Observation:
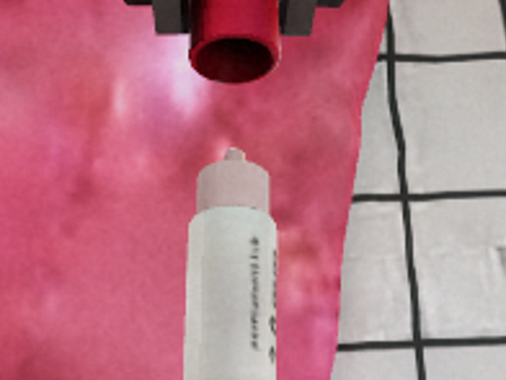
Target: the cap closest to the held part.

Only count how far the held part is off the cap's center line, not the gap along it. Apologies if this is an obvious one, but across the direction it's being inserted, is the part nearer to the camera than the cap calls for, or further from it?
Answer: further
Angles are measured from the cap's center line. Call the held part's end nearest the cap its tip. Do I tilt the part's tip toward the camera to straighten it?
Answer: Yes.
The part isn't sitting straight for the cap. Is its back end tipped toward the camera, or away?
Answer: Toward
